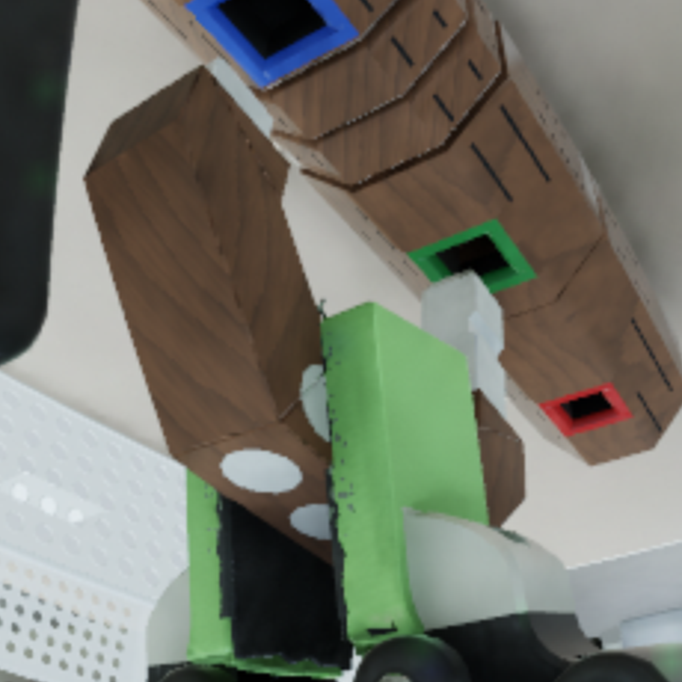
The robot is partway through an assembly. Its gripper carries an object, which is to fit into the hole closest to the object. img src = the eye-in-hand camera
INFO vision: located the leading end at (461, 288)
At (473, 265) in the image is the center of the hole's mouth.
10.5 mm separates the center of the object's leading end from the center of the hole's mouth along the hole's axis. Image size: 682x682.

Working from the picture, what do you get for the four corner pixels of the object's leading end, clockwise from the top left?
(427, 281), (472, 264), (495, 295), (451, 311)
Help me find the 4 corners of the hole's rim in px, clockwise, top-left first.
(428, 257), (488, 234), (516, 273), (459, 294)
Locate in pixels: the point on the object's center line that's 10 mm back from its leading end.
(462, 325)
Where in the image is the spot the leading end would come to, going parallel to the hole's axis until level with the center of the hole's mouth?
(459, 250)
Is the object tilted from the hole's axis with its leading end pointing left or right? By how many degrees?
right, 2 deg
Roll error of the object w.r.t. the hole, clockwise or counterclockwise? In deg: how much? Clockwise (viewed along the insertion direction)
0 deg
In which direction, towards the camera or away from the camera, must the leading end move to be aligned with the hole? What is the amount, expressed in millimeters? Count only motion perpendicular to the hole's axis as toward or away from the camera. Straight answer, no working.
away, 5.1 mm
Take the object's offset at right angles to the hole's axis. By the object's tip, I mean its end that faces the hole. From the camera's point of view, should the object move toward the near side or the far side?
Toward the far side.
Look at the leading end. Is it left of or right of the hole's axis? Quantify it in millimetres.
left, 2.7 mm
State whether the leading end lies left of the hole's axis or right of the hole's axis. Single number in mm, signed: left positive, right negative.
+2.7
